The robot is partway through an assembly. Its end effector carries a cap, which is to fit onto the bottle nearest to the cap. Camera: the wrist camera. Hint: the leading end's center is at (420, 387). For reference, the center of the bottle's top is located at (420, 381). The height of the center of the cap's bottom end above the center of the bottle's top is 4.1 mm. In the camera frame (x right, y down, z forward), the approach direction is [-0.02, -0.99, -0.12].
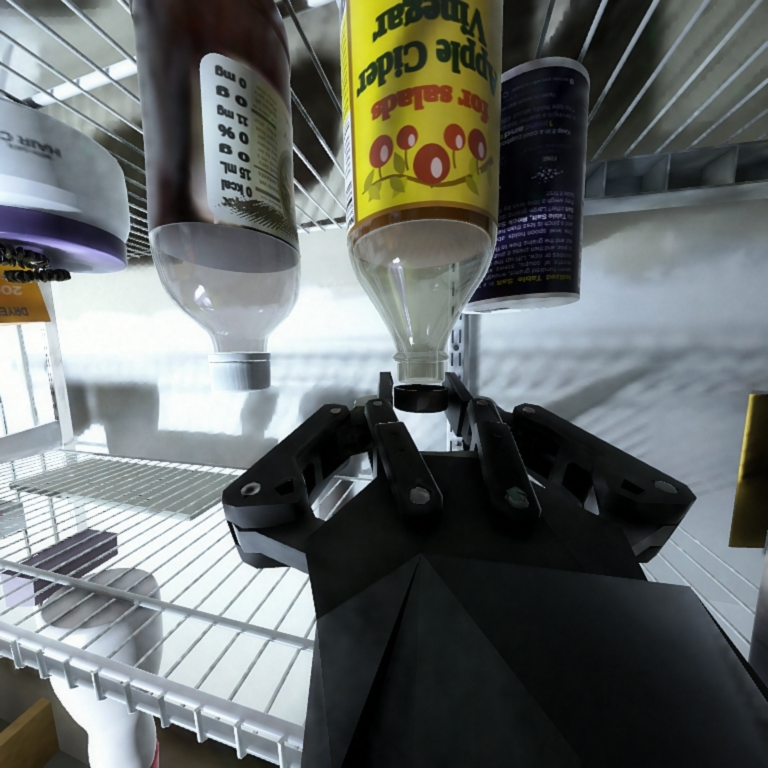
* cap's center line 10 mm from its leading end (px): (420, 405)
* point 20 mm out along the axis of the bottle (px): (420, 419)
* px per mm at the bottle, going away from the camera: 0.2
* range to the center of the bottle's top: 14.4 cm
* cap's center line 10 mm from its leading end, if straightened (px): (420, 405)
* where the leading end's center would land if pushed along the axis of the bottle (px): (420, 379)
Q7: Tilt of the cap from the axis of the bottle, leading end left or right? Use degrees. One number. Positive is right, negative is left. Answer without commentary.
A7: 1
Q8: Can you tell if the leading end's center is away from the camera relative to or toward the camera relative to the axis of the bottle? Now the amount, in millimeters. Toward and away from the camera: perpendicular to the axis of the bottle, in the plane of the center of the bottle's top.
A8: Hard to tell from this view: probably between 4.0 mm away and 24.0 mm away. A closer look or another angle would help.
